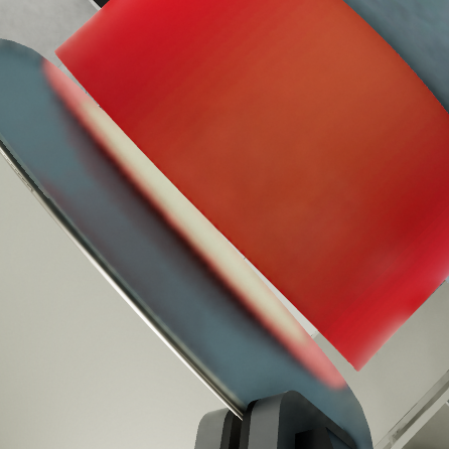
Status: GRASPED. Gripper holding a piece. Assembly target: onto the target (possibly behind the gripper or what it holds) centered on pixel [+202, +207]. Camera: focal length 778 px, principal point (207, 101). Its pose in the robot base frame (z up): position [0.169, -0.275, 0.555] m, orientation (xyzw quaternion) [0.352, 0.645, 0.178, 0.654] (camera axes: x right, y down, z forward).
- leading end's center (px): (196, 218)
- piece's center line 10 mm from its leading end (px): (164, 248)
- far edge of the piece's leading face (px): (202, 212)
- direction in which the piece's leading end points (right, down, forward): [0.73, -0.68, 0.06]
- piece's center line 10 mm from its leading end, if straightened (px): (164, 249)

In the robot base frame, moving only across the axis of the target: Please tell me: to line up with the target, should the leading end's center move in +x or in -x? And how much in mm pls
7 mm +x

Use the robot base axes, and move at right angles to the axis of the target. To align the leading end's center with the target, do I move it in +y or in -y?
-y

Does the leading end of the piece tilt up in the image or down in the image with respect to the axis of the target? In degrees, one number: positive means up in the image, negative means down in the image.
-1.0

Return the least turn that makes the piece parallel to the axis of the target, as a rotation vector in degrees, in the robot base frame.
[-1, -1, 0]

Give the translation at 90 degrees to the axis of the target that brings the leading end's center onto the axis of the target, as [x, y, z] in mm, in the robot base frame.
[6.6, -1.9, 0.0]

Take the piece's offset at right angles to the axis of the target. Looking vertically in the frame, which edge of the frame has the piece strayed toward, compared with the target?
The bottom edge

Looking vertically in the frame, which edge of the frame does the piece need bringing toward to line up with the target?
The top edge

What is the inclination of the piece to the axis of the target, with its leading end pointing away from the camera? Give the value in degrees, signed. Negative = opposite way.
-0.9

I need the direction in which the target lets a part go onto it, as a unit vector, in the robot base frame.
[0.00, 0.00, -1.00]
